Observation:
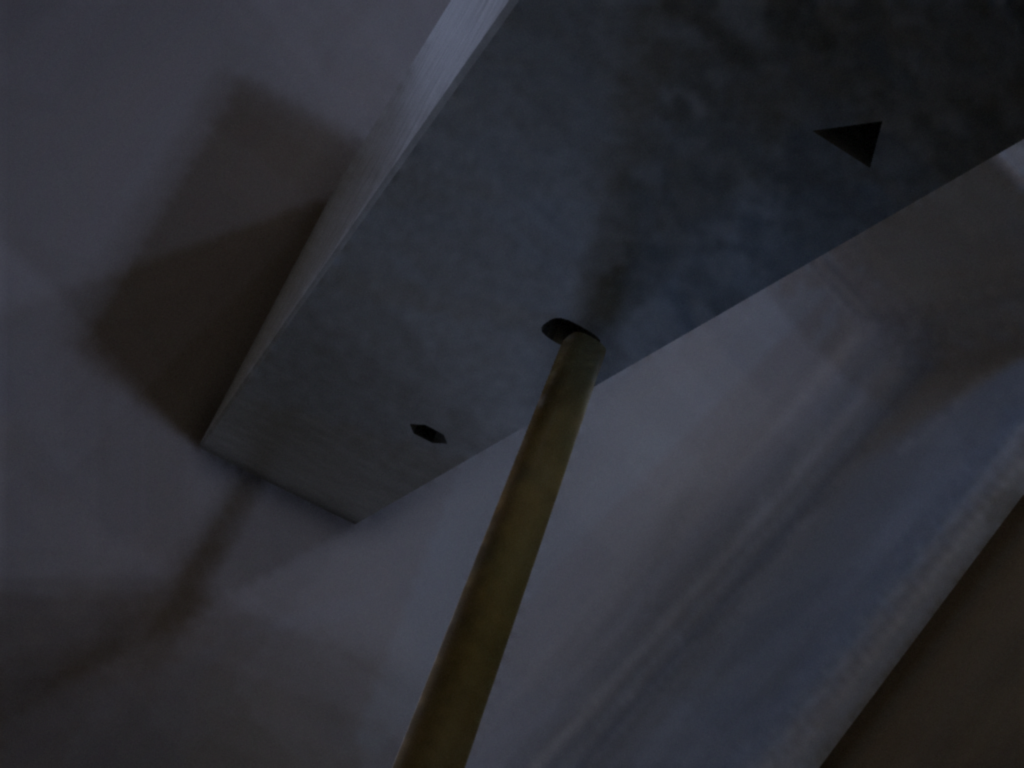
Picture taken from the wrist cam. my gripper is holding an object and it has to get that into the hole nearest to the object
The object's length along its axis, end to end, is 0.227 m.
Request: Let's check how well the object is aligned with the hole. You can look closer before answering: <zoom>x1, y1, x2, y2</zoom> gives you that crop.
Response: <zoom>380, 170, 770, 560</zoom>
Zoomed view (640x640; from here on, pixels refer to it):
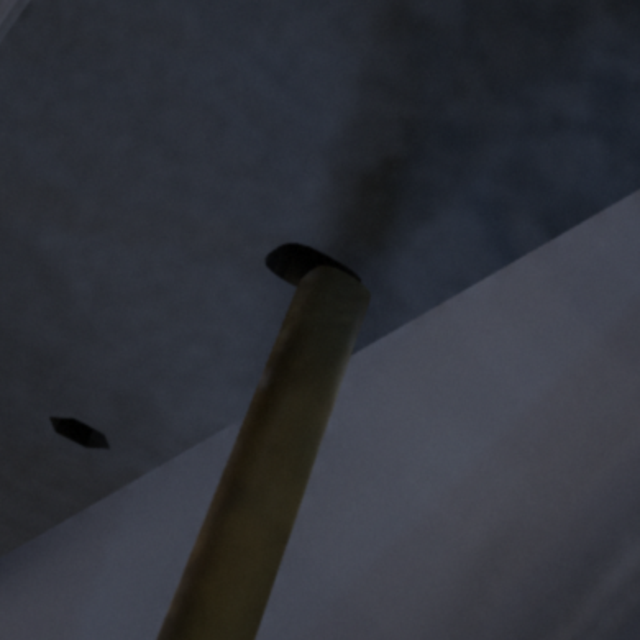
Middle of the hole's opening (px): (312, 272)
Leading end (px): (334, 291)
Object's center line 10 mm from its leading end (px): (285, 422)
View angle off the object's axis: 51.9°
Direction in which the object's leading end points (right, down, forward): [0.31, -0.76, 0.58]
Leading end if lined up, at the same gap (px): (302, 297)
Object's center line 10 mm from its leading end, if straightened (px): (276, 437)
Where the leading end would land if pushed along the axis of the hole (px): (344, 265)
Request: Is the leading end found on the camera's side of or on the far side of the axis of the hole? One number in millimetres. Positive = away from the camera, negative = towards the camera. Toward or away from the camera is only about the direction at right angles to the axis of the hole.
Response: -2.4
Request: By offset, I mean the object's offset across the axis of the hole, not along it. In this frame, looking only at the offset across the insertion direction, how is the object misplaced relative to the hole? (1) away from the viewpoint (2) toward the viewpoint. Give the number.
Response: 2
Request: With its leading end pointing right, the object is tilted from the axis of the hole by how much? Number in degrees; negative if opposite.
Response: -1.0
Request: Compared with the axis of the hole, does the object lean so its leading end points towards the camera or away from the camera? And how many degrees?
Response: 12.1° away
